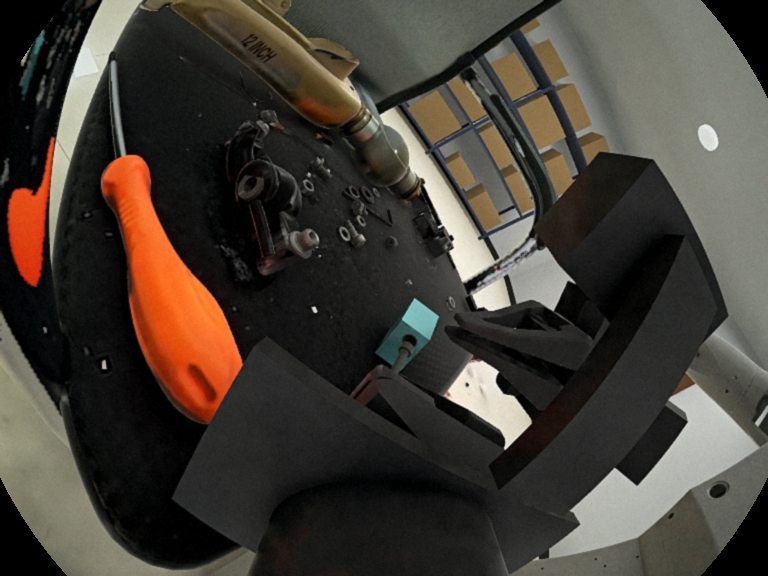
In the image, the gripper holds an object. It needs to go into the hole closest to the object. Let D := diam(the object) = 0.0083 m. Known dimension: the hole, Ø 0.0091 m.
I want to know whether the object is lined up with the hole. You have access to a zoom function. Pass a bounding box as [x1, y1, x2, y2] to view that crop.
[360, 300, 460, 400]
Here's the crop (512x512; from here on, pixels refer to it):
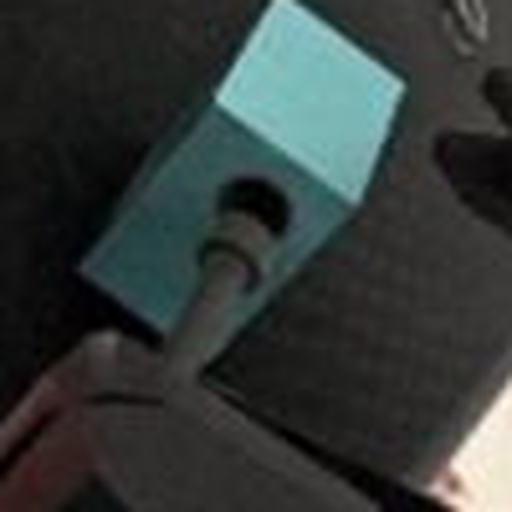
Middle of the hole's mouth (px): [253, 210]
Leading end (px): [244, 236]
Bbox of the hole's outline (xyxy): [217, 178, 290, 242]
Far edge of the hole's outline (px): [239, 237]
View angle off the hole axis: 36°
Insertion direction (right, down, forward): [0.33, -0.37, 0.87]
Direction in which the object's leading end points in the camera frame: [0.41, -0.53, 0.74]
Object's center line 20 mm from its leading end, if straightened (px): [192, 339]
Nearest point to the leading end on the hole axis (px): [234, 247]
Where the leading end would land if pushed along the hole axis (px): [262, 199]
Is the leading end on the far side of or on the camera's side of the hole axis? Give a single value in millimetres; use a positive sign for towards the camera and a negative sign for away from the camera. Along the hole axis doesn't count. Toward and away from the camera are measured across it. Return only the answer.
+2
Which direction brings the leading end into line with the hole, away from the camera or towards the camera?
Away
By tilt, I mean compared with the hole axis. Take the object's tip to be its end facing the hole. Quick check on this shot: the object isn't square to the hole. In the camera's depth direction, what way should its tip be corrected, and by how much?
Away from the camera, 12°
